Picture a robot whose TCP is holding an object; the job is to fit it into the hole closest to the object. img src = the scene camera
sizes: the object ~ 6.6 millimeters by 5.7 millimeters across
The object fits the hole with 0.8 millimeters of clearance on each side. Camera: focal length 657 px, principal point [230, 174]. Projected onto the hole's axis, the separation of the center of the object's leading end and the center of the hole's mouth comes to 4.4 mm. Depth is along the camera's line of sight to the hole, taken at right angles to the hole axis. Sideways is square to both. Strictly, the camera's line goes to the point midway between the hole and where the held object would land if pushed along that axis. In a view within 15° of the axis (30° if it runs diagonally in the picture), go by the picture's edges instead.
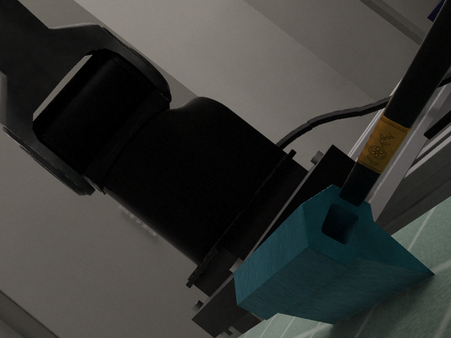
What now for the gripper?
Tilt the object's tail end 8° down in the image and 8° farther from the camera, pivoting on its leading end. Turn it 6° counterclockwise, as seen from its tail end. Move the object 3.5 mm down in the image and 5.4 mm closer to the camera. Then slide it straight in.
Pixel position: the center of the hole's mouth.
[340, 224]
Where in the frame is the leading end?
[353, 192]
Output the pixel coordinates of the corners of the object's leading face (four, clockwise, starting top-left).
[348, 175], [370, 186], [358, 209], [336, 197]
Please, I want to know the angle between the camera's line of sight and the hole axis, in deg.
31°
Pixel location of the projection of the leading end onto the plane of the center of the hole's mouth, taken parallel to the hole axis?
[345, 199]
